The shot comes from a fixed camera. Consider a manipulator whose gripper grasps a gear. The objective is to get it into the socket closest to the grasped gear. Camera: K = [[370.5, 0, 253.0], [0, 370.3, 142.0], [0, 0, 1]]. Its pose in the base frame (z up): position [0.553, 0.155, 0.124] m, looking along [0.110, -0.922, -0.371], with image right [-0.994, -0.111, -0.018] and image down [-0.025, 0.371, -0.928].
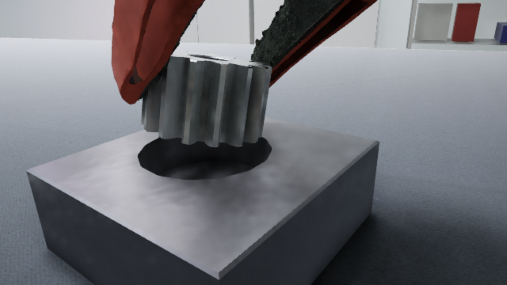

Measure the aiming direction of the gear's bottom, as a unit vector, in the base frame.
[0.14, 0.12, -0.98]
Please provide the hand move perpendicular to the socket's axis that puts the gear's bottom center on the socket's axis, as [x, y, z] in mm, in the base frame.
[-1.8, 4.6, 0.0]
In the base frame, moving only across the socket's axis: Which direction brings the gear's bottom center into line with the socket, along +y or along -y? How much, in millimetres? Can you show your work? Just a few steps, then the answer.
Move right ≈ 0.5 mm, along [-0.97, -0.26, 0.00]
Move to the far side ≈ -4.9 mm, along [0.26, -0.97, 0.00]
y: 0.5 × -0.26 + -4.9 × -0.97 = 4.6 mm
So: +y, 4.6 mm
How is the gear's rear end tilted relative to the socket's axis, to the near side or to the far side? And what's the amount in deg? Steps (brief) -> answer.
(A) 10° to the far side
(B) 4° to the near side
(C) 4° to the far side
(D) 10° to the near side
If it were straight, the gear would be seen about 71° from end-on
It's seen about 75° from end-on
Its rear end leans 75 - 71 = 4° to the far side, so its bottom points to the near side
So: C
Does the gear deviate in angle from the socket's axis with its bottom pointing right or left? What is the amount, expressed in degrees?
Left, 10°
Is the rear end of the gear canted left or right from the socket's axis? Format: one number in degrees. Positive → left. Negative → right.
-10
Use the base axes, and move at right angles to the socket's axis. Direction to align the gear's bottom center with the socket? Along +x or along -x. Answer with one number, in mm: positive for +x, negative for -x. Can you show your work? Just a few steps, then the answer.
Move right ≈ 0.5 mm, along [-0.97, -0.26, 0.00]
Move to the far side ≈ -4.9 mm, along [0.26, -0.97, 0.00]
x: 0.5 × -0.97 + -4.9 × 0.26 = -1.8 mm
So: -1.8
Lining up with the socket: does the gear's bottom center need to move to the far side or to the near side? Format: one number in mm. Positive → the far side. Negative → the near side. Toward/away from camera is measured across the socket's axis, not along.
-4.9
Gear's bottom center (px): (202, 129)
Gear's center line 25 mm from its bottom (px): (210, 58)
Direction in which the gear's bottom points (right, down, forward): [-0.14, 0.95, 0.27]
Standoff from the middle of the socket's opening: 5.9 mm
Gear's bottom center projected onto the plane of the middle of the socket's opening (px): (204, 144)
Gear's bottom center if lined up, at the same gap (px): (204, 133)
